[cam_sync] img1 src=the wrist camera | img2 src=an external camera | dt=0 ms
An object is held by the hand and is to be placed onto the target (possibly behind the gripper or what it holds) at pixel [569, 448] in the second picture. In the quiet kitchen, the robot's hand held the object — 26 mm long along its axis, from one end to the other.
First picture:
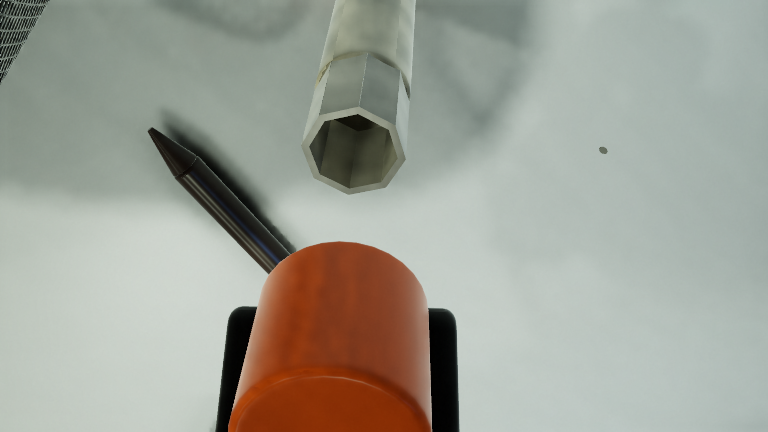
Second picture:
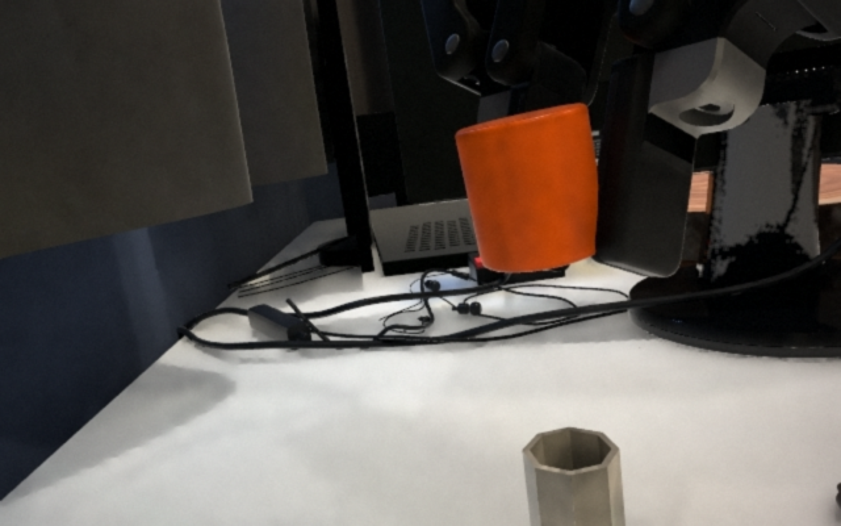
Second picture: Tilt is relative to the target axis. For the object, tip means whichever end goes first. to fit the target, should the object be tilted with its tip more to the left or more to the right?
left

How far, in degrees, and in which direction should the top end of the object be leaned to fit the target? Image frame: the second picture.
5° to the right

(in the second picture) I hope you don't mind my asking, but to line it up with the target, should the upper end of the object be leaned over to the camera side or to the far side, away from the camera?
Far side

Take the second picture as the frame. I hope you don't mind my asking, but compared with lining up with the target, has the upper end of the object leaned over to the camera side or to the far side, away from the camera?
Camera side

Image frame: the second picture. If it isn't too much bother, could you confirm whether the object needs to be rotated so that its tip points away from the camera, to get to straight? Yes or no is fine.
No

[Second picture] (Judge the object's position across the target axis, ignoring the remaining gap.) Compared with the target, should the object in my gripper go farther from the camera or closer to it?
It should go closer to the camera.

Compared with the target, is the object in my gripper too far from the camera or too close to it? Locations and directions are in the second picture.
It's too far from the camera.

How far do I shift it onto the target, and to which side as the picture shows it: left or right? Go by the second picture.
1.3 mm to the right

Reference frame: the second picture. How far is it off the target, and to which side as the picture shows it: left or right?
1.3 mm to the left

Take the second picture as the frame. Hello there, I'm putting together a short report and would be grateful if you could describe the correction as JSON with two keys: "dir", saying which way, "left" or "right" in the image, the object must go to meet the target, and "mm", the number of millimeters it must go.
{"dir": "right", "mm": 1.3}
